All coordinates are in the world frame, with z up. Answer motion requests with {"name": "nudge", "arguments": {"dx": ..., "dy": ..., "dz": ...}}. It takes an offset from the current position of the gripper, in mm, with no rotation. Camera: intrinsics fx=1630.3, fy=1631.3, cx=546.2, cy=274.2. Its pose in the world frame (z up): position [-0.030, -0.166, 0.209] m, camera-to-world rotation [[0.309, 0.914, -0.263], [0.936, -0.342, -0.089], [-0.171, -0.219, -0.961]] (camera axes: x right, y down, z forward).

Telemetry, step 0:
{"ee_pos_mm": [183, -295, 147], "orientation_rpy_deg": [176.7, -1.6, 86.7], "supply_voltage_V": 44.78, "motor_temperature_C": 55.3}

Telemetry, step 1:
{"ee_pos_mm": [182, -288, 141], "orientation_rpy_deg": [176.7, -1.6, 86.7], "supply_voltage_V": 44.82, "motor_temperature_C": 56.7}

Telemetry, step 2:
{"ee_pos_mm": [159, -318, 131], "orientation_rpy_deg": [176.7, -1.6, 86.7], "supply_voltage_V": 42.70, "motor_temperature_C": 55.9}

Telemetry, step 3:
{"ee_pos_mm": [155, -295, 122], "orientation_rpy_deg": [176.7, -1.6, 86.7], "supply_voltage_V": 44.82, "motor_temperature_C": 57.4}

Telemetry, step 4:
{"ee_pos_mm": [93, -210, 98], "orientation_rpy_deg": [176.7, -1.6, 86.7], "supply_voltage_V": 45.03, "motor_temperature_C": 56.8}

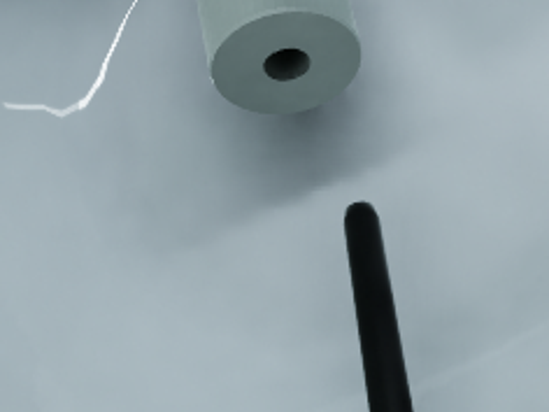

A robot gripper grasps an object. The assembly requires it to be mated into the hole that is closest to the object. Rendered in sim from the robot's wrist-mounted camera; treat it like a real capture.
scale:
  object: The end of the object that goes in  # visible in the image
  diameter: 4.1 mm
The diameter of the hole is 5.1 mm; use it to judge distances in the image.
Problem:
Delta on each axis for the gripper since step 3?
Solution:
[-62, 85, -24]
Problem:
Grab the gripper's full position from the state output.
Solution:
[93, -210, 98]
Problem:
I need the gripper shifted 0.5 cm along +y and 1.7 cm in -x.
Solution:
{"name": "nudge", "arguments": {"dx": -17, "dy": 5, "dz": 0}}
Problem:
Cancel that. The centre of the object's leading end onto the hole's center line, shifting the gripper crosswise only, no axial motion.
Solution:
{"name": "nudge", "arguments": {"dx": 0, "dy": -4, "dz": 1}}
